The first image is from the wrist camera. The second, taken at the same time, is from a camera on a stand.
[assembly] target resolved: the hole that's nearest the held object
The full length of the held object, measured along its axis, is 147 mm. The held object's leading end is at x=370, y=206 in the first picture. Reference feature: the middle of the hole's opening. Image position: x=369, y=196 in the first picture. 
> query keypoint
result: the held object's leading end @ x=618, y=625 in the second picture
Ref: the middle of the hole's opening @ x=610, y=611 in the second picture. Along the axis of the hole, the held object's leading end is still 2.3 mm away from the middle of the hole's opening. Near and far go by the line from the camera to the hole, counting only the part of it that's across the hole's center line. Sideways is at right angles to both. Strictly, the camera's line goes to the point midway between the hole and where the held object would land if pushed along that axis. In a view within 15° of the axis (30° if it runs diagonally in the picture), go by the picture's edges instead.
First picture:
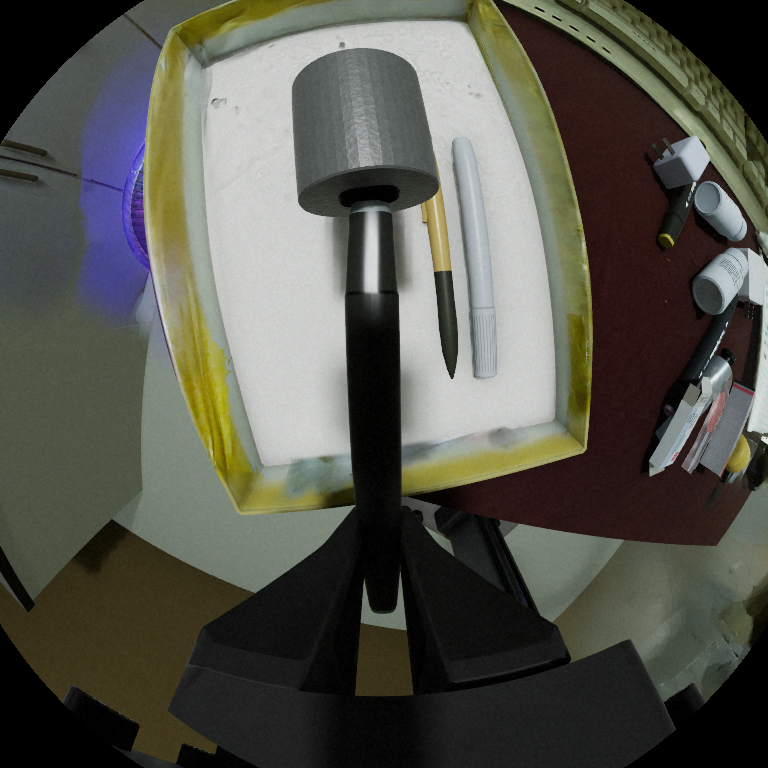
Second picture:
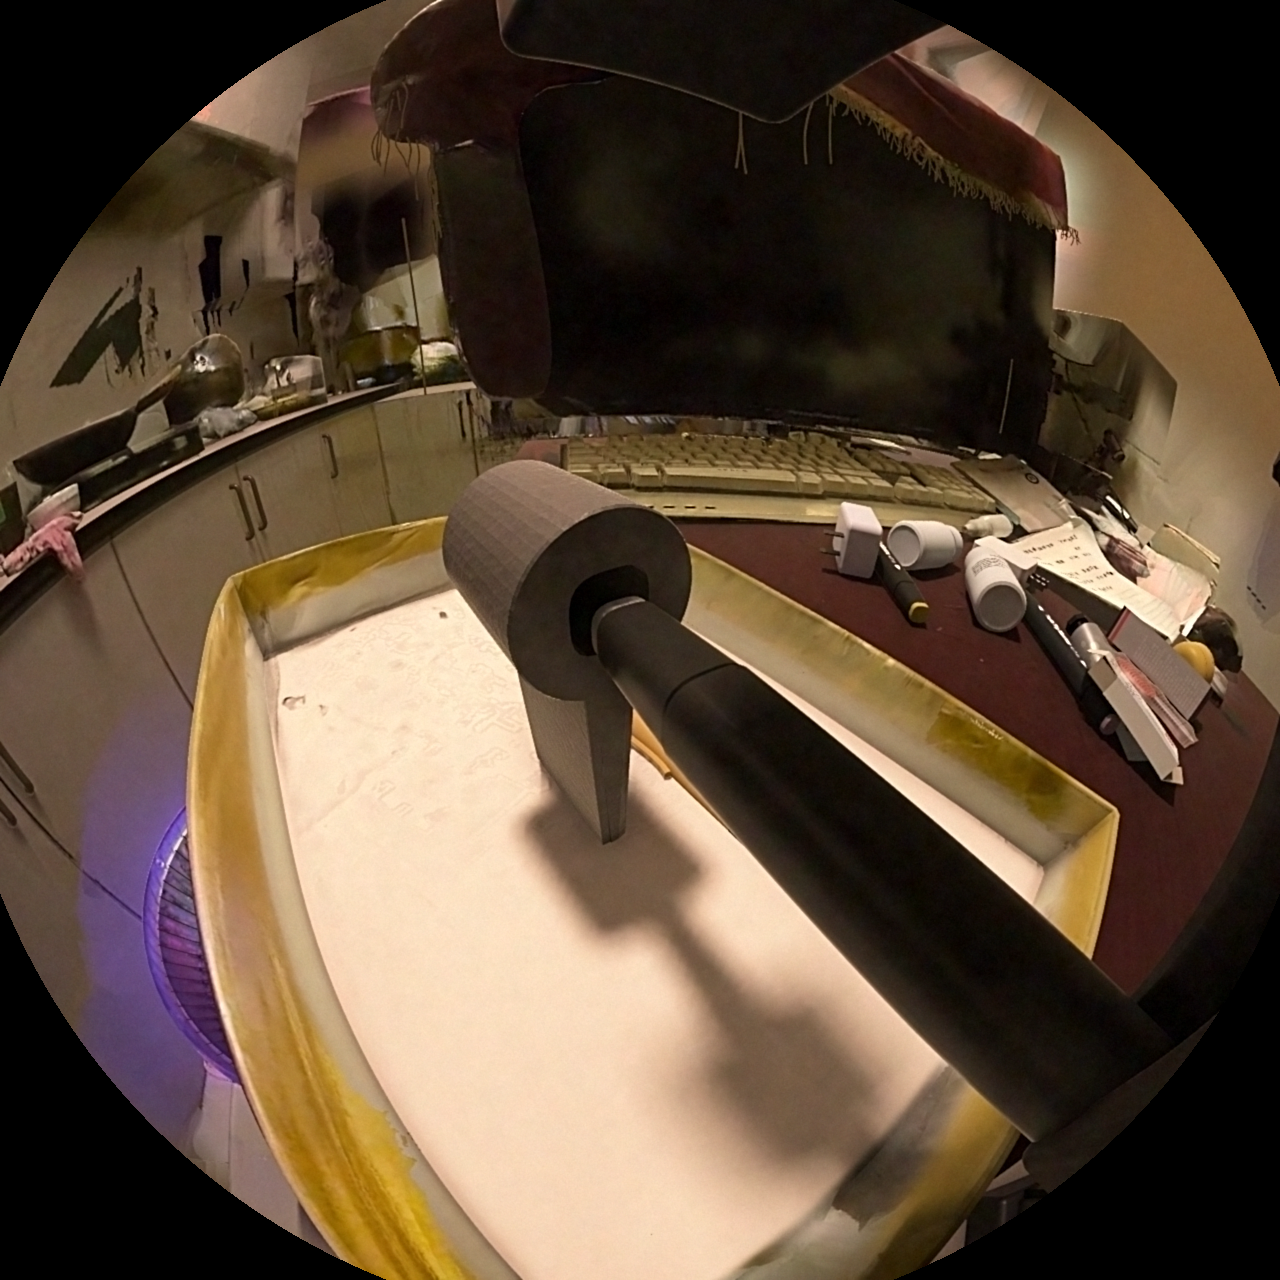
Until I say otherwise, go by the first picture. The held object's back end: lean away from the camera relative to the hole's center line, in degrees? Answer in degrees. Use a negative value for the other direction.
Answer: -1.3
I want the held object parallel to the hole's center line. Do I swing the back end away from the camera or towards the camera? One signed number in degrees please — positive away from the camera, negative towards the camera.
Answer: 1.3
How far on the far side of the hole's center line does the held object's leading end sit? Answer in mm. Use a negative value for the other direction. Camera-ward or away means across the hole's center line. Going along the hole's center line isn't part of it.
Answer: 1.6
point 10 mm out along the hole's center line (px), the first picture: x=373, y=230
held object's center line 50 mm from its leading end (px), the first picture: x=374, y=382
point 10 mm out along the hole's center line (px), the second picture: x=644, y=638
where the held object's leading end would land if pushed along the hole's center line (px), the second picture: x=611, y=619
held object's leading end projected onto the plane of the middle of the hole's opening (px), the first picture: x=369, y=198
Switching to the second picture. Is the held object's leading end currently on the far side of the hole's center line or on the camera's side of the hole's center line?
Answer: far side
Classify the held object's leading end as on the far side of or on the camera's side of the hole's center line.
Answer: far side
